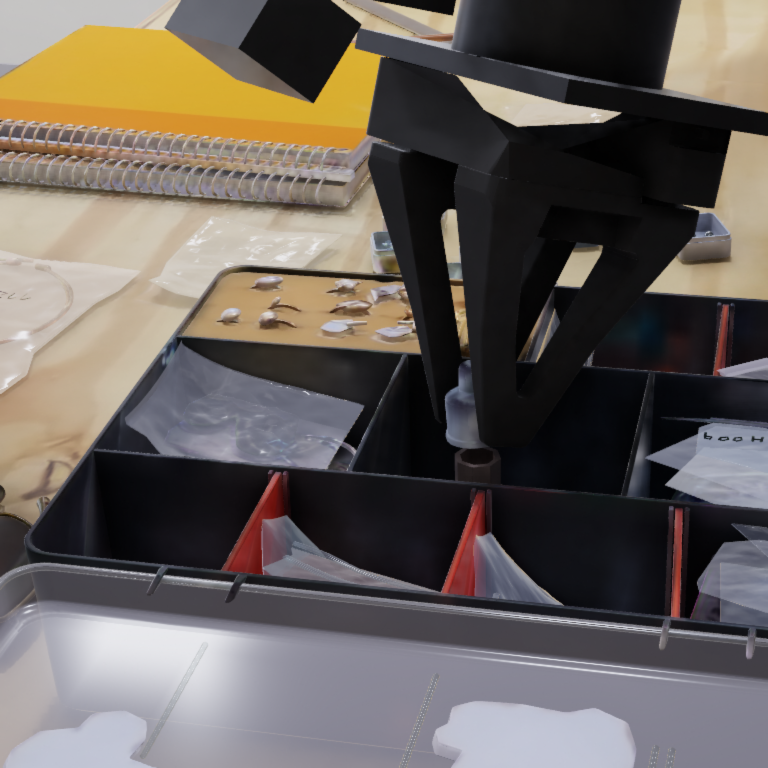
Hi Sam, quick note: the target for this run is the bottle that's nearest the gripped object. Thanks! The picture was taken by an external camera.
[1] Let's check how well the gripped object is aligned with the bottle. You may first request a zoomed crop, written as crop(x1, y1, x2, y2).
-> crop(380, 370, 510, 500)
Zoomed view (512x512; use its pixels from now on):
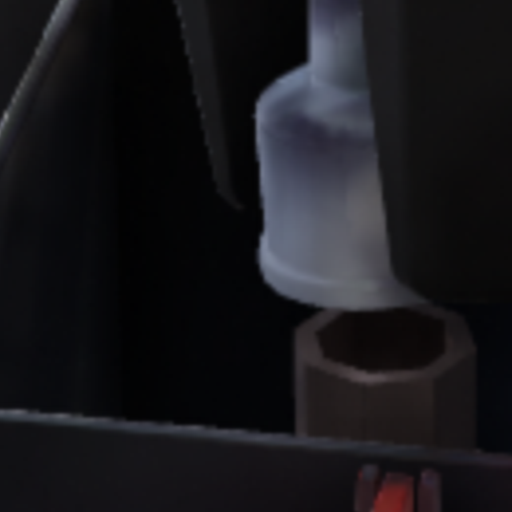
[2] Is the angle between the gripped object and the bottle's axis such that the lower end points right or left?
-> right
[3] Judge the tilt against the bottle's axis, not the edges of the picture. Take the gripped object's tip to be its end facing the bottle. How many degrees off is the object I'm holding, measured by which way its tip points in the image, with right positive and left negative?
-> 4°
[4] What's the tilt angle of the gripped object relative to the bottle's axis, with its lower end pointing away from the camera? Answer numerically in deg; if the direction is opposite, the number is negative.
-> -4
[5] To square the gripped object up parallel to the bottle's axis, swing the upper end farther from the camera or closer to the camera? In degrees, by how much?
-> closer, 4°
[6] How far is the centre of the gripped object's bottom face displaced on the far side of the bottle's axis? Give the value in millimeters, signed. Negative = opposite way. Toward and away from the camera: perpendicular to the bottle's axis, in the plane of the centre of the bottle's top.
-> +3.9
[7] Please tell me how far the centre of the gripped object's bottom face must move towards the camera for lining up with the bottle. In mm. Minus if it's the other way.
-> +3.9
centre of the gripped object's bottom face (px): (379, 260)
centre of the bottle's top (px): (384, 339)
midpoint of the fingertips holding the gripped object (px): (398, 255)
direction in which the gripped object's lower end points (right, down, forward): [0.09, 0.92, 0.39]
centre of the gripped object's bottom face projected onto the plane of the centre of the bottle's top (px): (379, 312)
